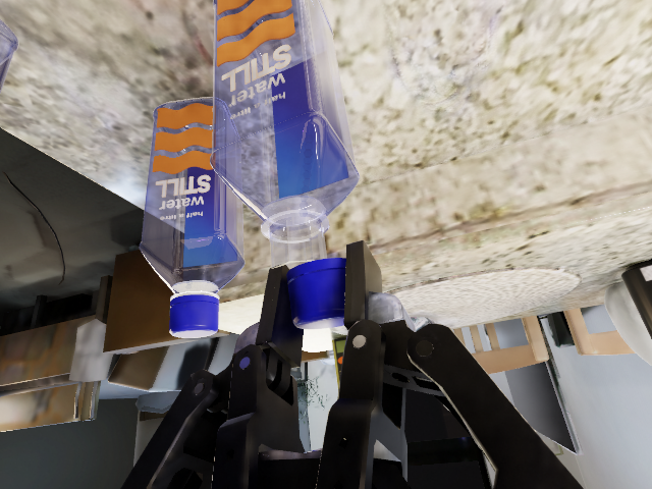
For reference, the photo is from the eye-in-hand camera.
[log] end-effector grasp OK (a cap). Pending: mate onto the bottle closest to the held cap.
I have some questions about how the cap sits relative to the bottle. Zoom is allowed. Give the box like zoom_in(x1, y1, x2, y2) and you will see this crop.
zoom_in(230, 190, 390, 350)
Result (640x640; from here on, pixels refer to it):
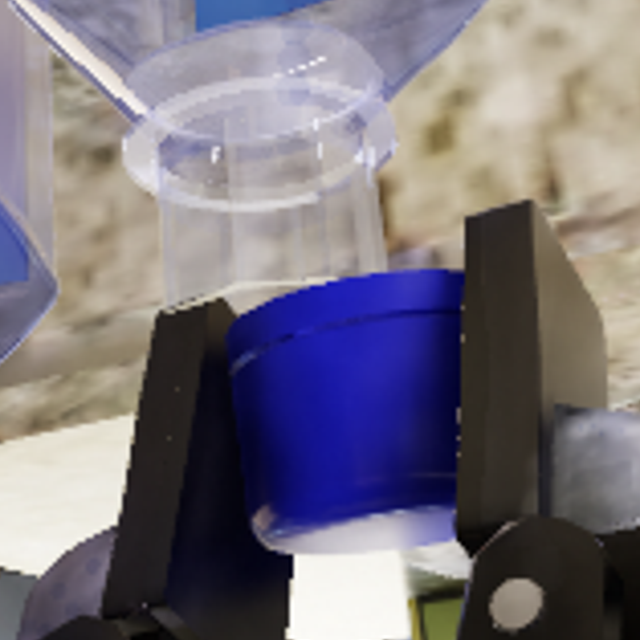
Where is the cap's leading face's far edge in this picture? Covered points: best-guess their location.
(373, 360)
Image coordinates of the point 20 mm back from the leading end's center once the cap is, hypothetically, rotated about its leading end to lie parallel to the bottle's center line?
(396, 506)
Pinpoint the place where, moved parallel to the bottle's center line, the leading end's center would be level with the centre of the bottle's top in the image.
(370, 291)
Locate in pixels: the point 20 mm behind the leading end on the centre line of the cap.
(401, 507)
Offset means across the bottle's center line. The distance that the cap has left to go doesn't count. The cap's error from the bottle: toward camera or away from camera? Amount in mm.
Toward camera, 6 mm.
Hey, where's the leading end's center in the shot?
(373, 320)
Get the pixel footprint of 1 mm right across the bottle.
9.0
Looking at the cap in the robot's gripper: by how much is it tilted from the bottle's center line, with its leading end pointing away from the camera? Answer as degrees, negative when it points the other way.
-3
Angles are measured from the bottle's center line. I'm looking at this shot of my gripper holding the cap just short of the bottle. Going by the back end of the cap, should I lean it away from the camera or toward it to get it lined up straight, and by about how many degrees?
Toward the camera, 3°
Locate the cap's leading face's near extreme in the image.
(374, 273)
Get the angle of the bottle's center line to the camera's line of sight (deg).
70°
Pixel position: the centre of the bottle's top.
(278, 321)
